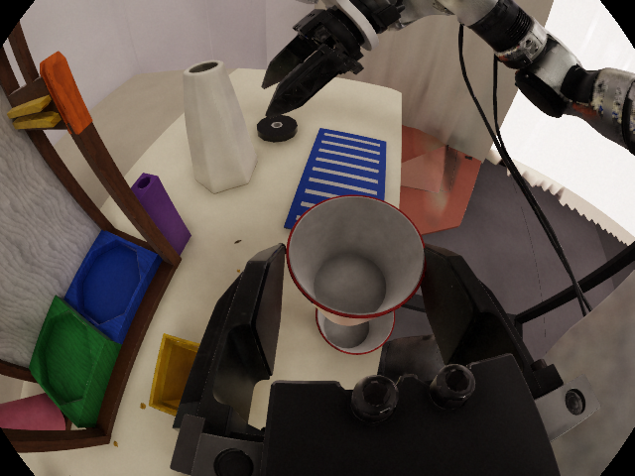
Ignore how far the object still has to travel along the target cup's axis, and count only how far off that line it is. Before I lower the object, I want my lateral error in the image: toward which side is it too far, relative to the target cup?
The left.
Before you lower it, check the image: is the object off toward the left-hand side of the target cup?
Yes
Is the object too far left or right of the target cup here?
left
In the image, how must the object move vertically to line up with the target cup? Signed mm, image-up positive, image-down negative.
-3.4 mm
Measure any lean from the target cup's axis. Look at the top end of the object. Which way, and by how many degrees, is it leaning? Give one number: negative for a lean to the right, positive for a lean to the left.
+6°
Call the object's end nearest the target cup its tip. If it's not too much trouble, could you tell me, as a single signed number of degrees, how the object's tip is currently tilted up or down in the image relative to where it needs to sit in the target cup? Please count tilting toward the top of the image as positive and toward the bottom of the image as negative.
-2°
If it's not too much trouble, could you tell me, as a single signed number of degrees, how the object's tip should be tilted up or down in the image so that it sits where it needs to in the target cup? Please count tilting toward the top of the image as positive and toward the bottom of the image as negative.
+2°
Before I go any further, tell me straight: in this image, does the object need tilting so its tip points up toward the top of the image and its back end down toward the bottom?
Yes
